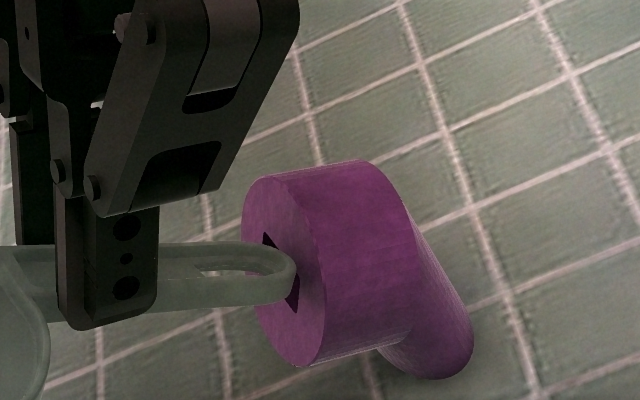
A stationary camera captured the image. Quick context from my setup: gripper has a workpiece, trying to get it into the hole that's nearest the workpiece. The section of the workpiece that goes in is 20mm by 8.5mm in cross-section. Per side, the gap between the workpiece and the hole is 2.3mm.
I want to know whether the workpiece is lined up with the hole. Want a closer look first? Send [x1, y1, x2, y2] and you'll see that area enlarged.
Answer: [90, 110, 380, 400]
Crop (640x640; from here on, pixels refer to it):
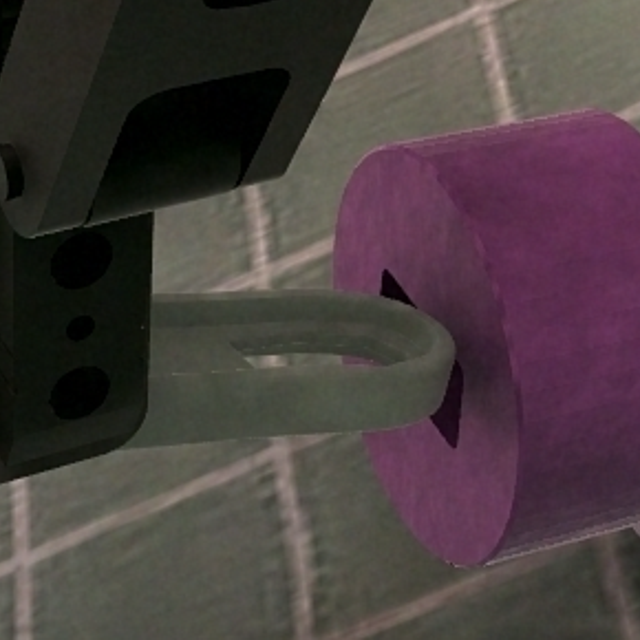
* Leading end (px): (440, 354)
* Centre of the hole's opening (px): (419, 357)
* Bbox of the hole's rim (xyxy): [375, 263, 465, 454]
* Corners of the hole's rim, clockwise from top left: (383, 263), (465, 372), (456, 454), (375, 344)
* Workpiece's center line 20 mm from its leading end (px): (304, 362)
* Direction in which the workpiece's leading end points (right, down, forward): [0.79, -0.01, 0.61]
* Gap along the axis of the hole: 1.2 mm
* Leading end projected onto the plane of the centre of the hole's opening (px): (449, 352)
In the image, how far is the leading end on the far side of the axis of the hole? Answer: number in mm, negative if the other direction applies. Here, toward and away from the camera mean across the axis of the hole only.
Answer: -9.7
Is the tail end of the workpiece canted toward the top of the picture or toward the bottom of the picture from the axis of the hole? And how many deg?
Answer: Up, 7.2°
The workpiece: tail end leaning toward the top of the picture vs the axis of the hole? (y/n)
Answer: Yes
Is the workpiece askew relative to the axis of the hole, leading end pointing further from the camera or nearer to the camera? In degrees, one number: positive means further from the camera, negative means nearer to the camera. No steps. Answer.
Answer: +13.1
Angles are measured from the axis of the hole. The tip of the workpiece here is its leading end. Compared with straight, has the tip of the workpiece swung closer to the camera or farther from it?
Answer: farther
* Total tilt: 14.9°
